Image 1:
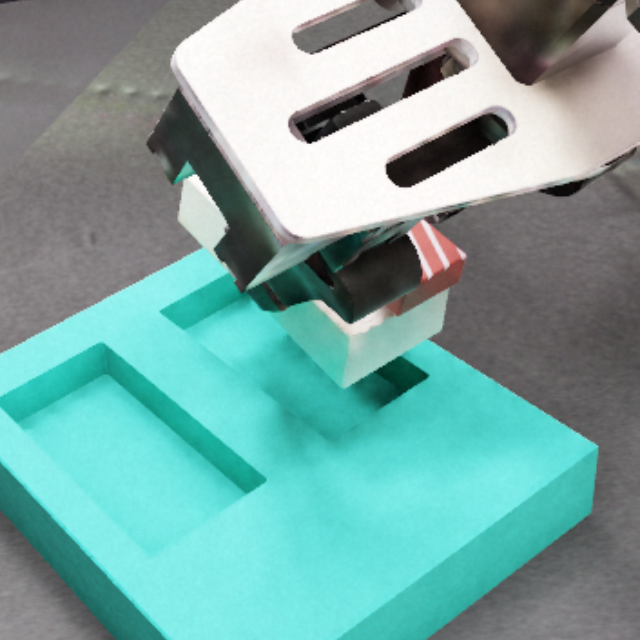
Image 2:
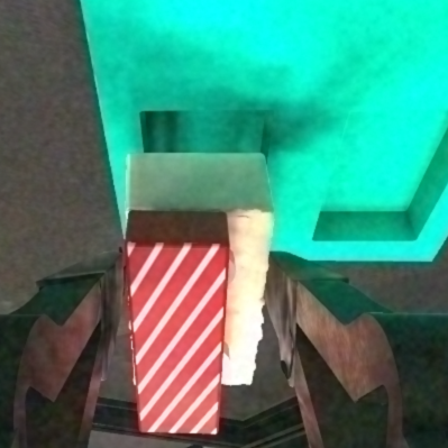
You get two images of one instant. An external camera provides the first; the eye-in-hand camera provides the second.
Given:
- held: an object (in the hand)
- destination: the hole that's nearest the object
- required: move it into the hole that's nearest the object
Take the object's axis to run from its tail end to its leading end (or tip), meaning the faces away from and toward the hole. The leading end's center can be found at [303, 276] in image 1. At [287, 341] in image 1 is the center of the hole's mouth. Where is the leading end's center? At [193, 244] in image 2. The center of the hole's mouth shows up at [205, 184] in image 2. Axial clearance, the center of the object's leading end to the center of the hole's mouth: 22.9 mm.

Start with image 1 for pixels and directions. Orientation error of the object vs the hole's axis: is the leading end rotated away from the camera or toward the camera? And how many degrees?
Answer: Away, 10°
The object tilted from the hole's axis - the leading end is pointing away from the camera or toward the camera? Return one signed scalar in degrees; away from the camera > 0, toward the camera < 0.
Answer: 10
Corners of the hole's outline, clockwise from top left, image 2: [139, 110], [274, 109], [255, 240], [153, 240]
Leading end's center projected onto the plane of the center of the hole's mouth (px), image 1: [305, 341]
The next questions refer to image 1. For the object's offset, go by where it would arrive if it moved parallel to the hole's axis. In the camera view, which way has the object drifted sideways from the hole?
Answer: To the right
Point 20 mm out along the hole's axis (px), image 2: [206, 240]
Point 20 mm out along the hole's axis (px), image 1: [284, 285]
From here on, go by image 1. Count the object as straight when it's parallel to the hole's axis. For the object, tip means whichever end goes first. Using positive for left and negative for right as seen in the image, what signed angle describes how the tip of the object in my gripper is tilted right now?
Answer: 9°
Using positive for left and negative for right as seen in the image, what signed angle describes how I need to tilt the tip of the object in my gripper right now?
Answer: -9°
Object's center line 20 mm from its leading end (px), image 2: [194, 304]
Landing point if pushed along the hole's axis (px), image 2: [192, 178]
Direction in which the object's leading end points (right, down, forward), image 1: [0.00, 0.76, 0.65]
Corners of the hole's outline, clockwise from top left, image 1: [157, 310], [252, 259], [431, 376], [329, 441]
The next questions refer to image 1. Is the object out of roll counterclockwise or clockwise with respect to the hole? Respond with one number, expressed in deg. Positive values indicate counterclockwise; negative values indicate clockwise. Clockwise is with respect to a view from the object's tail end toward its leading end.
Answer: -2
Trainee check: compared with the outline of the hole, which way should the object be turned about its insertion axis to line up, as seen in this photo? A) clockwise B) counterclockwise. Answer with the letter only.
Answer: B
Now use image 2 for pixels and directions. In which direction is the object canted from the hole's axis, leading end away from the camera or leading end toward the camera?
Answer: Away
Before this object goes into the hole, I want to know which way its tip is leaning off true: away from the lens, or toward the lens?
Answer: Away from the lens
